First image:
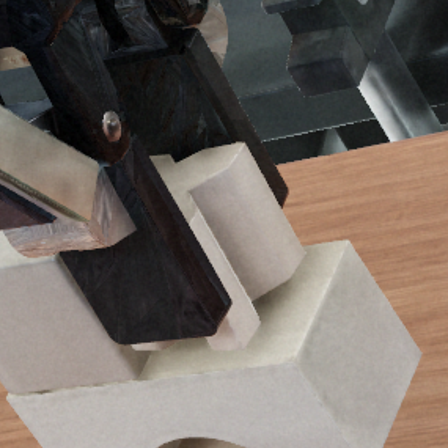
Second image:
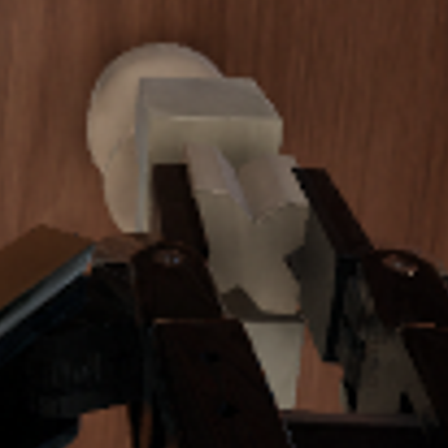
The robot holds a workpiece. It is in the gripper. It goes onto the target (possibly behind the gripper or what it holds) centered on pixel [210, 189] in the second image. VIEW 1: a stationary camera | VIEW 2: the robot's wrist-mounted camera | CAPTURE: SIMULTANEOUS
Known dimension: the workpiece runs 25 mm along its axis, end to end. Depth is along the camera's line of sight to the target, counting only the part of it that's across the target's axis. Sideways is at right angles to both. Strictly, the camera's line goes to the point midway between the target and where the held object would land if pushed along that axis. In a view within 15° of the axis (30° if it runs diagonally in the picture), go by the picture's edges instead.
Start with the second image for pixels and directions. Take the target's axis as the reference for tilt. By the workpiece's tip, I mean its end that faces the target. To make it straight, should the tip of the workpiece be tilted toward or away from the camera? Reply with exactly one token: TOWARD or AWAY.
TOWARD
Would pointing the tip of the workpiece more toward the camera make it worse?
No
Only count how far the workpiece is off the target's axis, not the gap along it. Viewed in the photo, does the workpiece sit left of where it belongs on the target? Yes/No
No
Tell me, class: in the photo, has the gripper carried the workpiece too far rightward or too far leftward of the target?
It has carried it too far rightward.
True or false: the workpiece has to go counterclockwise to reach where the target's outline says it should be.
True.
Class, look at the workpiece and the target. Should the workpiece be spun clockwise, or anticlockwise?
anticlockwise
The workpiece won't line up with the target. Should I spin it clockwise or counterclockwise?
Spin it 6° counterclockwise.
